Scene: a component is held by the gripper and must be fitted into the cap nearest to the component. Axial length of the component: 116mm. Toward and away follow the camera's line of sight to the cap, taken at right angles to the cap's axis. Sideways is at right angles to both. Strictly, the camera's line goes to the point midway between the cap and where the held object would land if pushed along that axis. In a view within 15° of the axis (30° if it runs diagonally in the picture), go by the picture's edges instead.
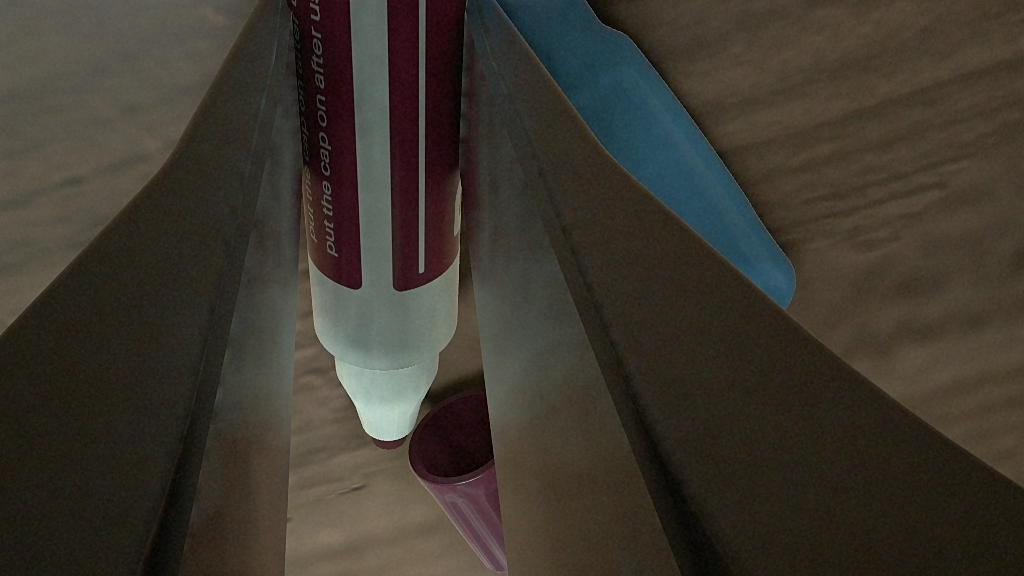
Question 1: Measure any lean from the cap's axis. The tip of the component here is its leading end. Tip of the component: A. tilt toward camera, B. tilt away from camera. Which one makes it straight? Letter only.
A

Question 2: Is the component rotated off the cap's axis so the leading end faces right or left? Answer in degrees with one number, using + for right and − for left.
-20

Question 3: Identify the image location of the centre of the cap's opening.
(463, 434)

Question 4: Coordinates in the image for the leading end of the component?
(389, 442)

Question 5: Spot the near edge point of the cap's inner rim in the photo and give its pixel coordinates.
(484, 465)

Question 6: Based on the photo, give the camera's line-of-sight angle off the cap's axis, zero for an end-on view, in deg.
47 degrees

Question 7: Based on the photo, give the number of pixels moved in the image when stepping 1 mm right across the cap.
7.4

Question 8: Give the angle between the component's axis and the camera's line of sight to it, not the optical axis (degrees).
38 degrees

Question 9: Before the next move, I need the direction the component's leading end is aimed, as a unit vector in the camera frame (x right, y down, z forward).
[-0.06, 0.72, 0.69]

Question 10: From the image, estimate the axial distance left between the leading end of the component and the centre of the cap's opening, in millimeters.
2.7 mm

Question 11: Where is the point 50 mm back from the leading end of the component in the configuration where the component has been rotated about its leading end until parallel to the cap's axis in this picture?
(191, 158)

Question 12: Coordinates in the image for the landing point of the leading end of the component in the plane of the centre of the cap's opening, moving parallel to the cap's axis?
(397, 454)
